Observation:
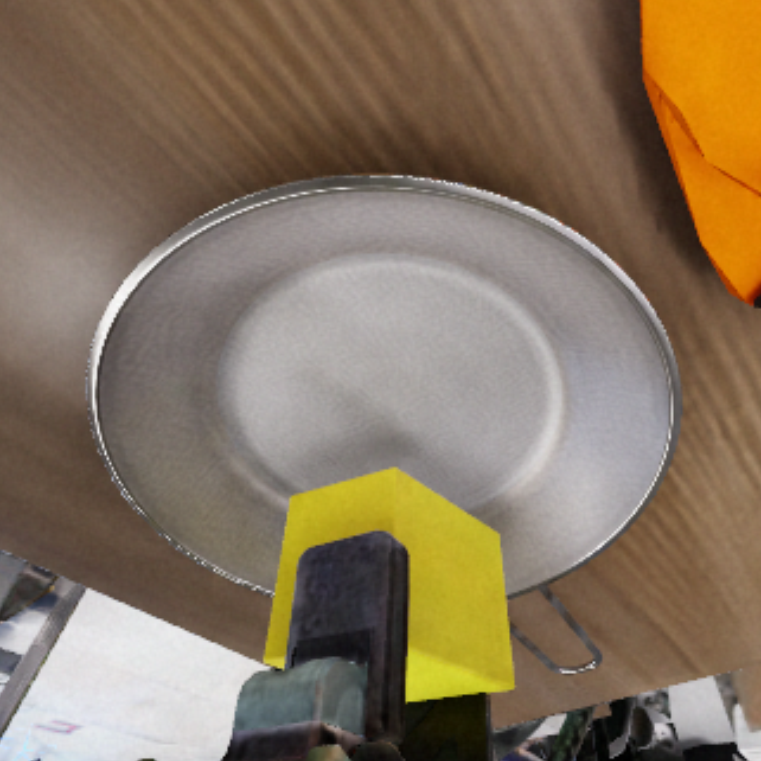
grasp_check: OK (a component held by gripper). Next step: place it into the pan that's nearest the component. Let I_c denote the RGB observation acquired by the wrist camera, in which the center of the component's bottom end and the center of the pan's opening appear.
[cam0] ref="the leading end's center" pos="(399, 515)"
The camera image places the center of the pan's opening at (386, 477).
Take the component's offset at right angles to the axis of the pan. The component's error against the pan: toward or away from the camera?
Away
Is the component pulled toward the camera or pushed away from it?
pushed
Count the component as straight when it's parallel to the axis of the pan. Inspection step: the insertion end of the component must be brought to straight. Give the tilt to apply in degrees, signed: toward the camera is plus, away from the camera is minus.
-6°
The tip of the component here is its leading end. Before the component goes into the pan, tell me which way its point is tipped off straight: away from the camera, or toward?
Toward
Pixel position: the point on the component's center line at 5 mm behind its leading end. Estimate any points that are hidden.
(399, 532)
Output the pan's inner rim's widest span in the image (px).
565
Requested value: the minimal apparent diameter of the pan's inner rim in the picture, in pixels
414
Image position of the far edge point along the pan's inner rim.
(384, 610)
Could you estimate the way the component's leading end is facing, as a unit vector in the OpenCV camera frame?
[0.01, -0.81, 0.58]
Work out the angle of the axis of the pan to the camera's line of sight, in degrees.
47
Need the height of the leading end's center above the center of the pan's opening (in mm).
6.0
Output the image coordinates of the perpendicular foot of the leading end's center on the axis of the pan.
(385, 495)
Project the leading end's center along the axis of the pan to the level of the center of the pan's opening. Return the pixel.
(400, 497)
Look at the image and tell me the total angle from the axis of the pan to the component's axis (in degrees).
6
